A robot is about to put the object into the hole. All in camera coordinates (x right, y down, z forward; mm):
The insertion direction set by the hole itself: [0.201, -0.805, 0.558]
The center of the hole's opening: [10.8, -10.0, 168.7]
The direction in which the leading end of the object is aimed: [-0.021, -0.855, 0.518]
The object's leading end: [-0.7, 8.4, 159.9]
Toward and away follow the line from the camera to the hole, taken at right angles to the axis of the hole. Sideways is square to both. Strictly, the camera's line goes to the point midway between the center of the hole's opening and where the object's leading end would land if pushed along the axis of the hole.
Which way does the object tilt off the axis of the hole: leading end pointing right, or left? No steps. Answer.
left
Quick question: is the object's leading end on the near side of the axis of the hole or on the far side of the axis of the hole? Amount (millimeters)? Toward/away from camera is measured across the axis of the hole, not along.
far side, 3.9 mm
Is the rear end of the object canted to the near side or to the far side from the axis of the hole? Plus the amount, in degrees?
far side, 2°
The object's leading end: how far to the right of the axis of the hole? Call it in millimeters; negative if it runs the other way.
-6.9
